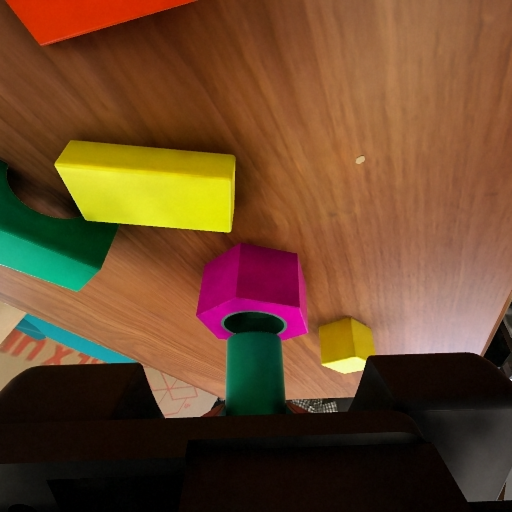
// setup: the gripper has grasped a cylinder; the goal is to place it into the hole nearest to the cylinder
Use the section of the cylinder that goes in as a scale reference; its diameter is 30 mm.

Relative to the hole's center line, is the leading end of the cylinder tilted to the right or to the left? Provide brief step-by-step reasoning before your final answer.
Leading end at [254, 339]
30 mm back along its center line: [255, 399]
If it were straight, that would be at [251, 398]
The difference has a component of 4.0 px to the right
At about 2.03 px/mm, that's 4.0 / 2.03 = 2.0 mm
Its tail end leans asin(2.0 / 30) = 4° that way, so its leading end points to the left
Answer: Left
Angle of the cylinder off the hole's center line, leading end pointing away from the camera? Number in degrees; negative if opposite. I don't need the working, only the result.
-4
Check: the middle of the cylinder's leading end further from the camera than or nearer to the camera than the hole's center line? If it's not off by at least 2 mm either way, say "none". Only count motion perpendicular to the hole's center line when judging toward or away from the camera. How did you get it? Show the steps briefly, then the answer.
Leading end at [254, 339], hole at [254, 325]
Gap along the axis ≈ 4.2 mm
Pushed straight in, it lands at [254, 332]
Its miss has a component of 6.6 px further from the camera
Scale that way ≈ 0.72 px/mm
Offset = 6.6 / 0.72 = 9.2 mm
Answer: Further
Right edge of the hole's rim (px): [284, 326]
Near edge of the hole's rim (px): [254, 312]
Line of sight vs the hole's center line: 67°
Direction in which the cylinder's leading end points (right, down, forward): [-0.02, -0.85, 0.52]
